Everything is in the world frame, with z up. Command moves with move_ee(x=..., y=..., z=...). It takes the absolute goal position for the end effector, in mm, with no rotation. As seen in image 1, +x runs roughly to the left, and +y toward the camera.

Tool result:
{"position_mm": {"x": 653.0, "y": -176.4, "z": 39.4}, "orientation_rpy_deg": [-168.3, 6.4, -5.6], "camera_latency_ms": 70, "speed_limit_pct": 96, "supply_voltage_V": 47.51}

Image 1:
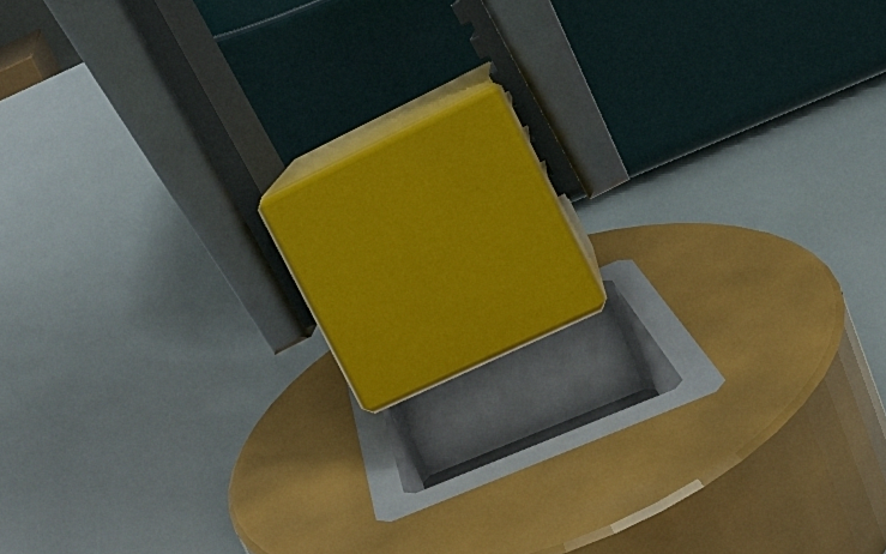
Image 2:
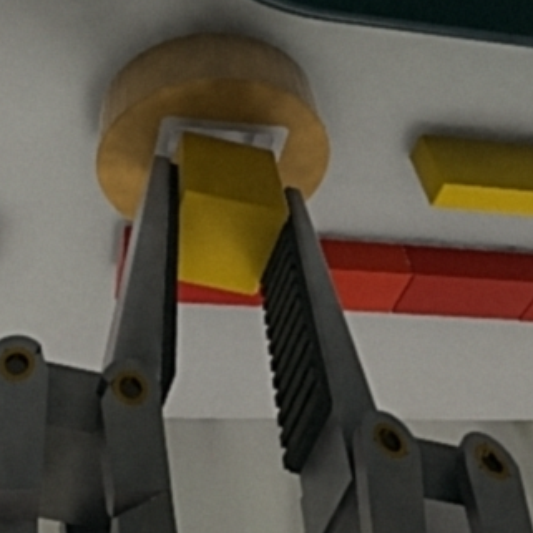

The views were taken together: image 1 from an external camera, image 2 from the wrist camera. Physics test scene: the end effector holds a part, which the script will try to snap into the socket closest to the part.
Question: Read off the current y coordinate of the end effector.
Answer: -176.4
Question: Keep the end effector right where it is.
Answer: move_ee(x=653.0, y=-176.4, z=39.4)
